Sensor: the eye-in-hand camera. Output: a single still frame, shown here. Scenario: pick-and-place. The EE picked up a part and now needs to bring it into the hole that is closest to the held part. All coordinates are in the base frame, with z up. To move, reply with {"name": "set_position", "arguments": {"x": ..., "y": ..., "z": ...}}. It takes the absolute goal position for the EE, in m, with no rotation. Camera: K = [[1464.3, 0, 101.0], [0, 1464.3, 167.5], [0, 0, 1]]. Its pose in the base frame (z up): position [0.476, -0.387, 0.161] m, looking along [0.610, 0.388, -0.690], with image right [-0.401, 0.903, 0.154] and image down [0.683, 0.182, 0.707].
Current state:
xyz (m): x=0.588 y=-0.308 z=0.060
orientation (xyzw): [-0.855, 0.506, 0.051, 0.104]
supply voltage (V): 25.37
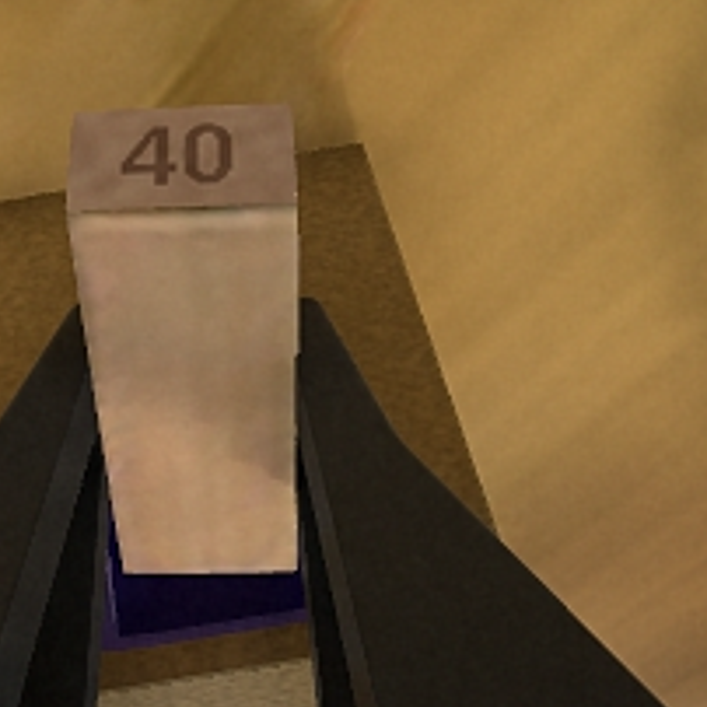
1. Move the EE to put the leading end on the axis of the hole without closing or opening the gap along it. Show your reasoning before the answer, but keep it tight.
Now at x=0.588 y=-0.308 z=0.060
Move by x=0.000 y=-0.001 z=0.002
x: 0.588 + 0.000 = 0.588
y: -0.308 - 0.001 = -0.309
z: 0.060 + 0.002 = 0.062
=> {"name": "set_position", "arguments": {"x": 0.588, "y": -0.309, "z": 0.062}}
